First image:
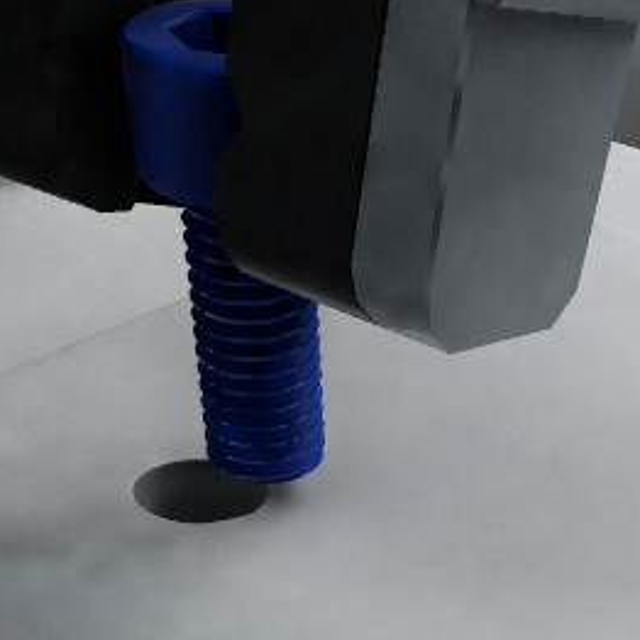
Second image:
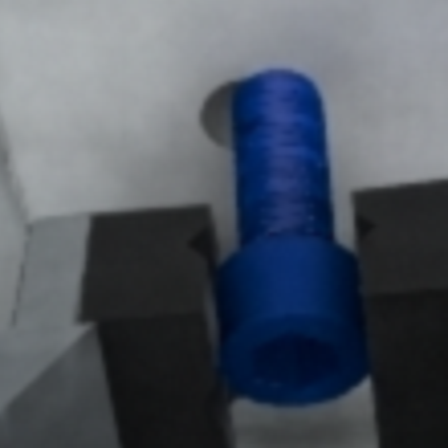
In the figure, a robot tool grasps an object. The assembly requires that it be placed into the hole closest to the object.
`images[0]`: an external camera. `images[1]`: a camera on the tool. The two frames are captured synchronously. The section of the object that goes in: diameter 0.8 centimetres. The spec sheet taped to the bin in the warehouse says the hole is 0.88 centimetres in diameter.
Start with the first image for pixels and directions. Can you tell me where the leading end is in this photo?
x=266, y=453

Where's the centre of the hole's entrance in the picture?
x=200, y=489

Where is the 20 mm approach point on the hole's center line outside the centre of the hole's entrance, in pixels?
x=185, y=201

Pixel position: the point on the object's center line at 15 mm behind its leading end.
x=250, y=250

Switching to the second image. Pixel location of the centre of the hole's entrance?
x=250, y=118

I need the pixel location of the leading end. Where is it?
x=277, y=101

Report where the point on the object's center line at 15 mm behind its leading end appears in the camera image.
x=286, y=231

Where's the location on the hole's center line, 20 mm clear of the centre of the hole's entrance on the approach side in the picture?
x=252, y=277

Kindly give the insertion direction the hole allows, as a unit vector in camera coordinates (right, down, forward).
[0.03, -0.64, 0.76]

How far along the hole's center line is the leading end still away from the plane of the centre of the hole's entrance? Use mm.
2.3 mm

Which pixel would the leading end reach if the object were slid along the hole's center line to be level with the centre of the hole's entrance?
x=276, y=84

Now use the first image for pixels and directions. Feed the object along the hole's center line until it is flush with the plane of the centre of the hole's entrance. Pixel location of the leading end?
x=267, y=483

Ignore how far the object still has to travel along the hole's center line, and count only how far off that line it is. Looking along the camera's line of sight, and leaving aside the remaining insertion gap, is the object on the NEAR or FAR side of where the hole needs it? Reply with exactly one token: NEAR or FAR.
FAR

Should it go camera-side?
Yes.

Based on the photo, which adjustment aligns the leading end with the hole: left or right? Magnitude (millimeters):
4.6 mm left

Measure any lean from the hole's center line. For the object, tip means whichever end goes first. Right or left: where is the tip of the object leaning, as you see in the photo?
right

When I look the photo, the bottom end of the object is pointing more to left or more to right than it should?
right

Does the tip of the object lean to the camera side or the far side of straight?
It leans to the far side, by 5°.

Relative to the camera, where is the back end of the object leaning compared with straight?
Toward the camera

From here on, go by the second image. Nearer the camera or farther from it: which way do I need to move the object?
Farther from it.

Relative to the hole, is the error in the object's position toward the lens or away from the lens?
Toward the lens
